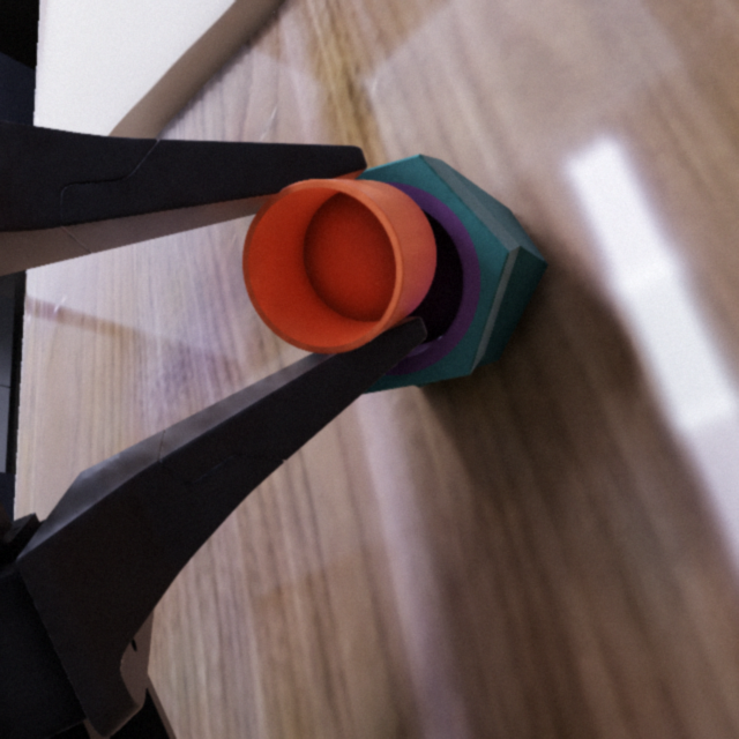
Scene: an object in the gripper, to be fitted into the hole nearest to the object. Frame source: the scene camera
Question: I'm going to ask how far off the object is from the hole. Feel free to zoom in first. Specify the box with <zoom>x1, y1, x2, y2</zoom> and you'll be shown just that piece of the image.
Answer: <zoom>170, 40, 510, 380</zoom>
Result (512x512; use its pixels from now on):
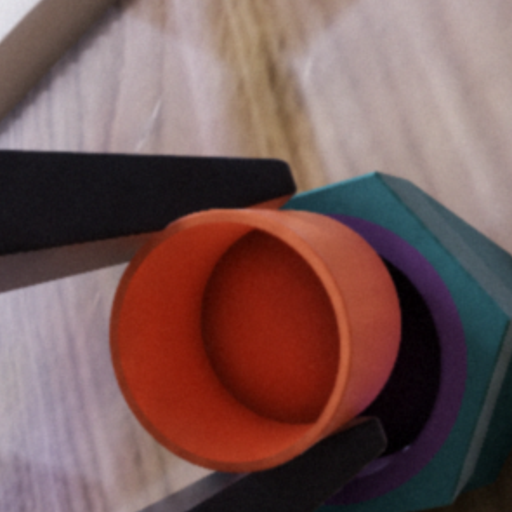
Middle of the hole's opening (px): x=321, y=363
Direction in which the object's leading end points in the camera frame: [0.31, -0.24, 0.92]
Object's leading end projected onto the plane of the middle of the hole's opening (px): x=300, y=322
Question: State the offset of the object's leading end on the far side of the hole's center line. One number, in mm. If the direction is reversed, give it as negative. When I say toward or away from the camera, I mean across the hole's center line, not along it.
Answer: +1.1
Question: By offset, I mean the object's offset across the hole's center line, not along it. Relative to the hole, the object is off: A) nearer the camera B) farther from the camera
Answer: B
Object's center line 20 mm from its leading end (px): x=242, y=340
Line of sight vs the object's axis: 19°
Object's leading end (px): x=297, y=323
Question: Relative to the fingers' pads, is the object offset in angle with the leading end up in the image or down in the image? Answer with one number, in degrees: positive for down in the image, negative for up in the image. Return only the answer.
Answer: +1
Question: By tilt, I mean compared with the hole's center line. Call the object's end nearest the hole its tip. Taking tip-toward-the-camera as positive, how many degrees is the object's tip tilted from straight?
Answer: 2 degrees
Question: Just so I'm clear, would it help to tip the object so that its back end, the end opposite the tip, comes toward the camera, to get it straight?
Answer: Yes
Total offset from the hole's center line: 6.0 mm
